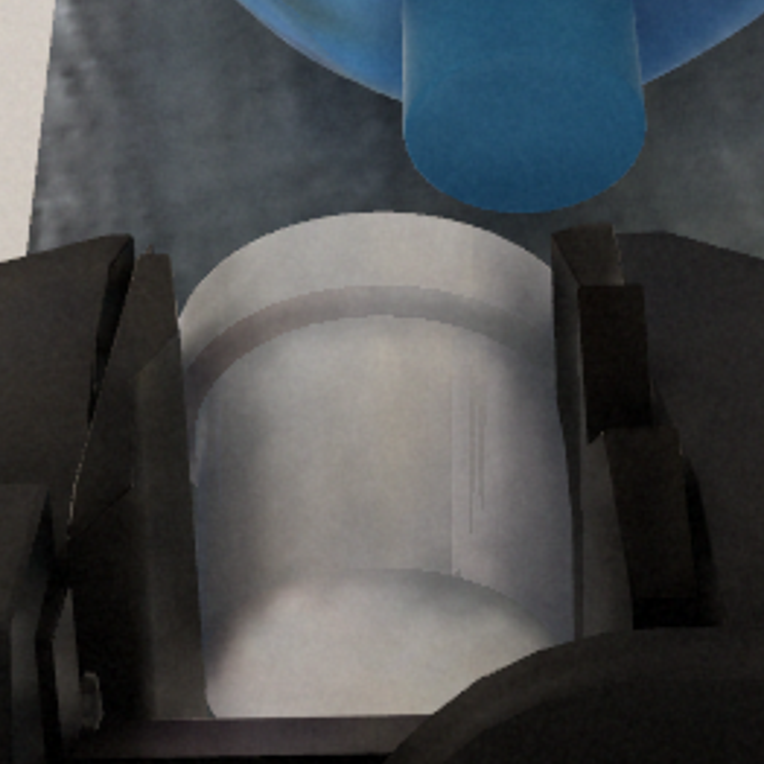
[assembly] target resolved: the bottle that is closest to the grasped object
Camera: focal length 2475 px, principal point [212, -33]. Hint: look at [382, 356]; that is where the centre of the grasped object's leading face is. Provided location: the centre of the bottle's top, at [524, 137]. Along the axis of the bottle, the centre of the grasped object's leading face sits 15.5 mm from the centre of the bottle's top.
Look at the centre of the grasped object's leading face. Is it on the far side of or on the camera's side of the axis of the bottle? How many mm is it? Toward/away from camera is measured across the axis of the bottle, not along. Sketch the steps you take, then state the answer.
Leading end at [382, 356], bottle at [524, 137]
Gap along the axis ≈ 15.5 mm
Pushed straight on, it lands at [382, 165]
Its miss has a component of 24.9 px away from the camera
Scale that way ≈ 10.49 px/mm
Offset = 24.9 / 10.49 = 2.4 mm
Answer: Far side, 2.4 mm
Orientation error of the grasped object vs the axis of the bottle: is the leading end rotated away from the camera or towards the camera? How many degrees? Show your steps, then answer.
Leading end at [382, 356]
20 mm back along its center line: [384, 634]
If it were straight, that would be at [383, 649]
The difference has a component of 13.7 px towards the camera
At about 9.97 px/mm, that's 13.7 / 9.97 = 1.4 mm
Its back end leans asin(1.4 / 20) = 4° that way, so its leading end points away from the camera
Answer: Away, 4°
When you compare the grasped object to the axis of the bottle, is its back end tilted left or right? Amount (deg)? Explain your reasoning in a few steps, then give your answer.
Leading end at [382, 356]
20 mm back along its center line: [384, 634]
If it were straight, that would be at [383, 649]
The difference has a component of 1.4 px right
At about 18.4 px/mm, that's 1.4 / 18.4 = 0.1 mm
Its back end leans asin(0.1 / 20) = 0° that way
Answer: 0°
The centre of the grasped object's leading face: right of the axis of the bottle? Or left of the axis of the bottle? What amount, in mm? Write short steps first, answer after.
Leading end at [382, 356], bottle at [524, 137]
Gap along the axis ≈ 15.5 mm
Pushed straight on, it lands at [382, 165]
Its miss has a component of 143.6 px left
Scale that way ≈ 15.57 px/mm
Offset = 143.6 / 15.57 = 9.2 mm
Answer: Left, 9.2 mm
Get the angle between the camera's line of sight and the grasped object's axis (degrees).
48°
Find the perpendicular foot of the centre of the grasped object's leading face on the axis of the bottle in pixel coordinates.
[536, 328]
